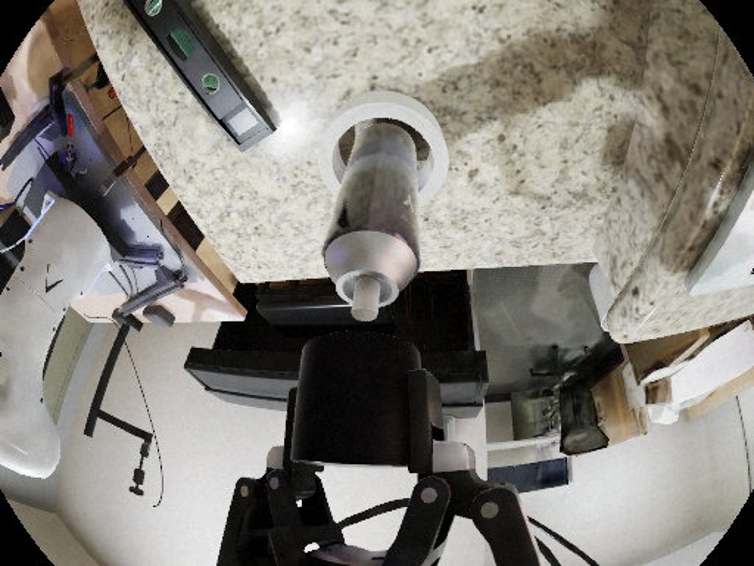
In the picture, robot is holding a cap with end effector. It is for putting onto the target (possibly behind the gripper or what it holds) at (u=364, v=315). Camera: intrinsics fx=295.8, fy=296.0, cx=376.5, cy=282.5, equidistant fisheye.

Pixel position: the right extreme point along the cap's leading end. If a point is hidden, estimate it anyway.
(418, 359)
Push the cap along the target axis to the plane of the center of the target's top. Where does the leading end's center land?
(364, 323)
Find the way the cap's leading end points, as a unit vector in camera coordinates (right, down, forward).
[0.01, -0.80, 0.60]
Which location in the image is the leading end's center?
(360, 357)
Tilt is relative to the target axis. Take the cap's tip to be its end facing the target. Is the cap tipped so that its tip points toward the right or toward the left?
Its tip points toward the left.
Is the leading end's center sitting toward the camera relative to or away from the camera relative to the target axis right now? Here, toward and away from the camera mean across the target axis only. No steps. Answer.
away
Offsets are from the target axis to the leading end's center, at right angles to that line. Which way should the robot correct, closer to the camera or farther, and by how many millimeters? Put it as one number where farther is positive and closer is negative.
-6.4 mm
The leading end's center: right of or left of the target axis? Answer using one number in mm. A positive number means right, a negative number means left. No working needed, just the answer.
0.7
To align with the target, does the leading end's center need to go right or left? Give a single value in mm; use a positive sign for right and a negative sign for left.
-0.7
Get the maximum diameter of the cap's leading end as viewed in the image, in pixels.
117
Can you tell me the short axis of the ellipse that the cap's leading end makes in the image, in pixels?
45
